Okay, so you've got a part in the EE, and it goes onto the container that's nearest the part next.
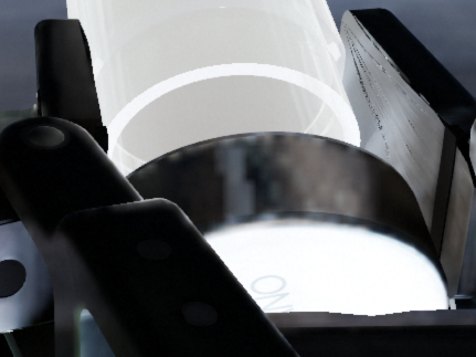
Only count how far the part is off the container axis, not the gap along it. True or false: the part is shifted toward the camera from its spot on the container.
True
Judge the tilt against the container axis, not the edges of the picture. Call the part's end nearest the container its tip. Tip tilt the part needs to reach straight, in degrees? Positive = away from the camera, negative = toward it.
+3.8°
